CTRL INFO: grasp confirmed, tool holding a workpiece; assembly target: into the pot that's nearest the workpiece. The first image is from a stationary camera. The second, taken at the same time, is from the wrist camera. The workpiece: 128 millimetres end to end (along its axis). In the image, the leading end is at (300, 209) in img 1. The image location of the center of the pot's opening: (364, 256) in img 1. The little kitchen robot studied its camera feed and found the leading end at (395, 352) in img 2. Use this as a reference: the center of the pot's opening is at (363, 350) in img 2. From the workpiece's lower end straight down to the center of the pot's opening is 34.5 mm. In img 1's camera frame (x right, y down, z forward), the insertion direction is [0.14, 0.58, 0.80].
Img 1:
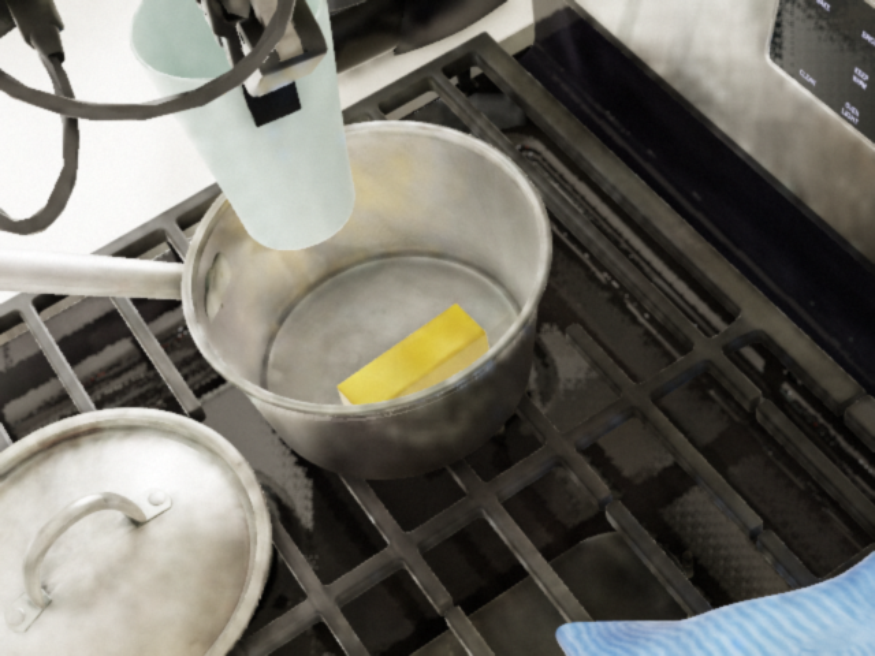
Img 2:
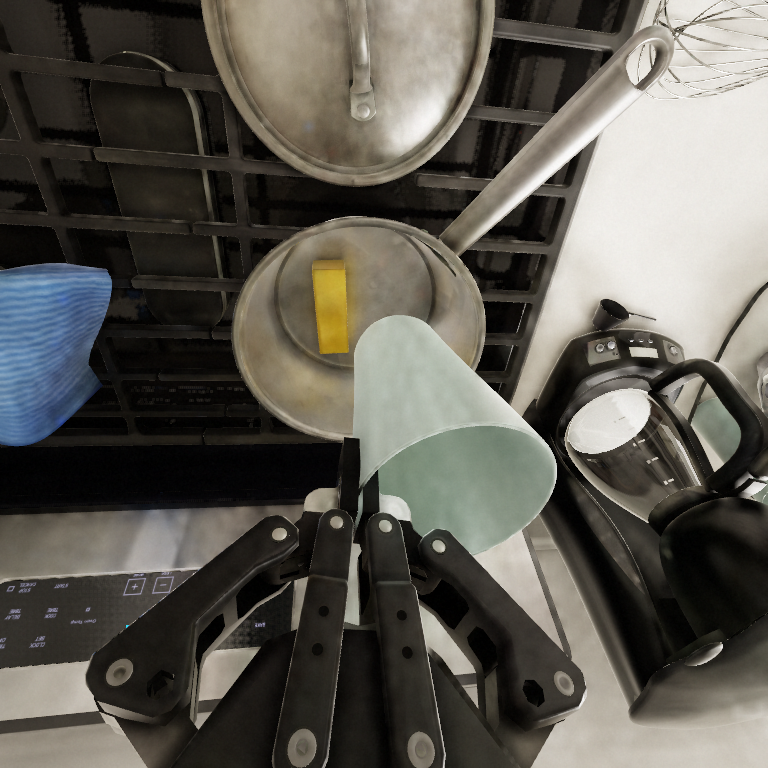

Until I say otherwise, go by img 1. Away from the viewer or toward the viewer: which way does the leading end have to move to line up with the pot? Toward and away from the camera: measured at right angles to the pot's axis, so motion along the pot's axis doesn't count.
Toward
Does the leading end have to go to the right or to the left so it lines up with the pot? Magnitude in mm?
Right, 23.6 mm
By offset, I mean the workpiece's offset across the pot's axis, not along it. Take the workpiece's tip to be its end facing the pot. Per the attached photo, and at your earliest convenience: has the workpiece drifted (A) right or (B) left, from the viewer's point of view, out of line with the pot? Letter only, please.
B
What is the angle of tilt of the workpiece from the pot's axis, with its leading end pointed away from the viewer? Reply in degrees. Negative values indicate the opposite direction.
-3
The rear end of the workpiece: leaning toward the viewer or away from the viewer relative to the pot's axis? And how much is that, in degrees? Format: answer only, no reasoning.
Away, 3°
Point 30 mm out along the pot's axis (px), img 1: (353, 219)
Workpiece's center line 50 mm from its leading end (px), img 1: (273, 138)
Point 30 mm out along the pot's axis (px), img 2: (365, 371)
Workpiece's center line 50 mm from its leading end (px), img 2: (412, 395)
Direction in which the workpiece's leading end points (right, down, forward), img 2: [-0.17, -0.56, 0.81]
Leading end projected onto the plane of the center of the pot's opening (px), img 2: (389, 329)
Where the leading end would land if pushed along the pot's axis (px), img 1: (314, 252)
